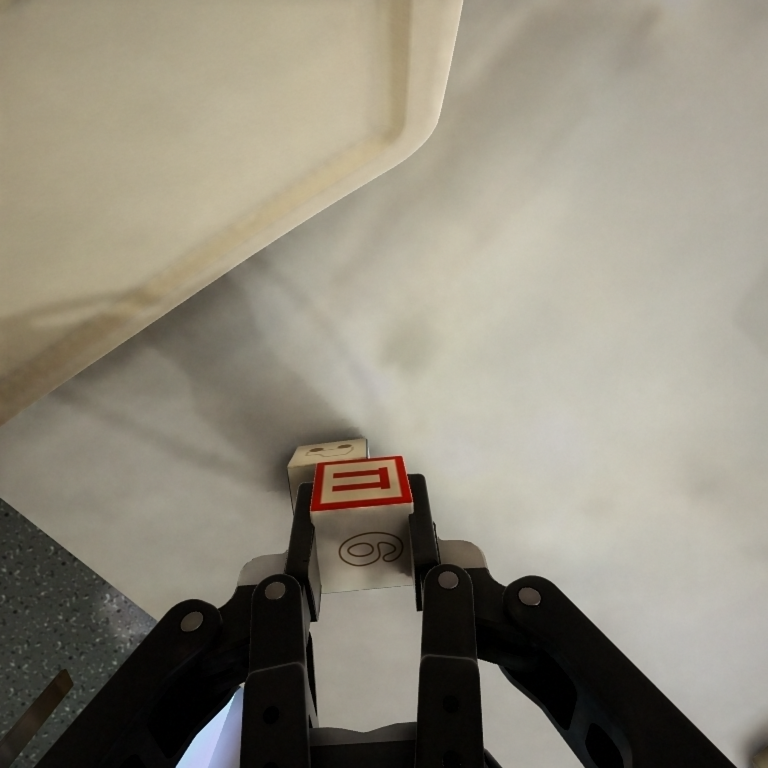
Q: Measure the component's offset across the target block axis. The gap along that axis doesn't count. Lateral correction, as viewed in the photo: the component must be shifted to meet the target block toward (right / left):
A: Left
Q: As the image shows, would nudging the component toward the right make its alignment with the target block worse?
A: Yes
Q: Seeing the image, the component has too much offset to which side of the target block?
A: The right
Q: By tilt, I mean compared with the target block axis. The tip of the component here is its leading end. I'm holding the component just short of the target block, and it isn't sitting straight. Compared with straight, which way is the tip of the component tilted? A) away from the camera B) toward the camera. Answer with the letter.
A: B
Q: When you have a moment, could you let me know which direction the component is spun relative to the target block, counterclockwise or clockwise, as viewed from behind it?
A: Clockwise
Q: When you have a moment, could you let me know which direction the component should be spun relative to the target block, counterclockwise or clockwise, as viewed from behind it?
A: Counterclockwise
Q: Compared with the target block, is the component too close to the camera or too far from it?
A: Too close
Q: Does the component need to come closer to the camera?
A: No.
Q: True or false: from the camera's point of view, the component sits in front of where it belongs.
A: True
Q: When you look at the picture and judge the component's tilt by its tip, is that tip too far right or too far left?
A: The tip is too far left.
